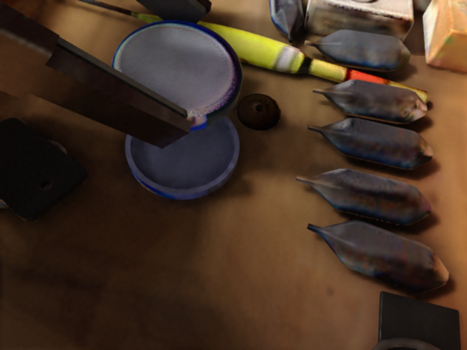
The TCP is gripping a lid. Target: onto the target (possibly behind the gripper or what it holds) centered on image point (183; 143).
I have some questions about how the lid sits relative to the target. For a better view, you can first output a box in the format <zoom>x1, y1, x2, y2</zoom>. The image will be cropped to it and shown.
<zoom>30, 0, 310, 280</zoom>
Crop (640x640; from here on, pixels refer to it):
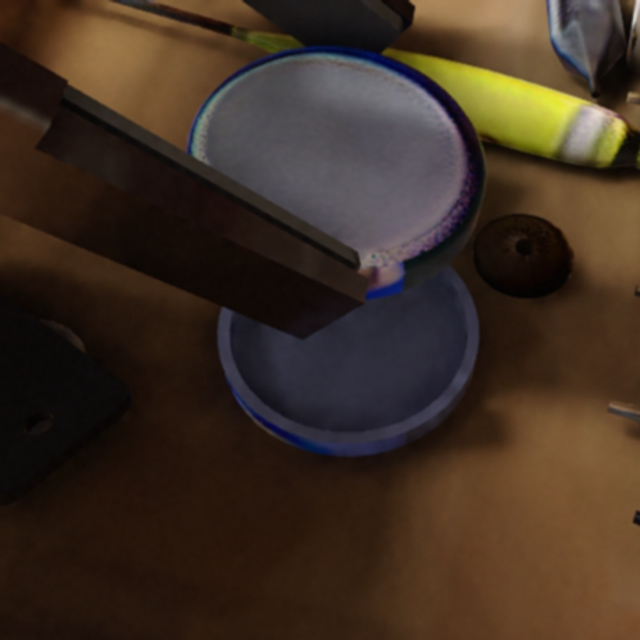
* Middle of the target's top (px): (350, 326)
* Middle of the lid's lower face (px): (339, 178)
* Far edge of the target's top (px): (344, 224)
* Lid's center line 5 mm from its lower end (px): (340, 157)
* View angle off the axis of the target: 34°
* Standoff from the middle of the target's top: 19.6 mm
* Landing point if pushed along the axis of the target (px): (344, 255)
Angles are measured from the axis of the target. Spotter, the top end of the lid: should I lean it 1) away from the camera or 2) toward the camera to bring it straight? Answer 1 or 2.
1
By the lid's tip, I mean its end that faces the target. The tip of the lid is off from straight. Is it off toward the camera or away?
away
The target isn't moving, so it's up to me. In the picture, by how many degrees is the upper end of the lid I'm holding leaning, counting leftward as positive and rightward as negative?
-4°
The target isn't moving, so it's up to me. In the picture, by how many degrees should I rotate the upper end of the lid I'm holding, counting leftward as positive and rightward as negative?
4°
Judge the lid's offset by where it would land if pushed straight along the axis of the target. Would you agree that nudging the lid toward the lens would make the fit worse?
No
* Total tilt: 5°
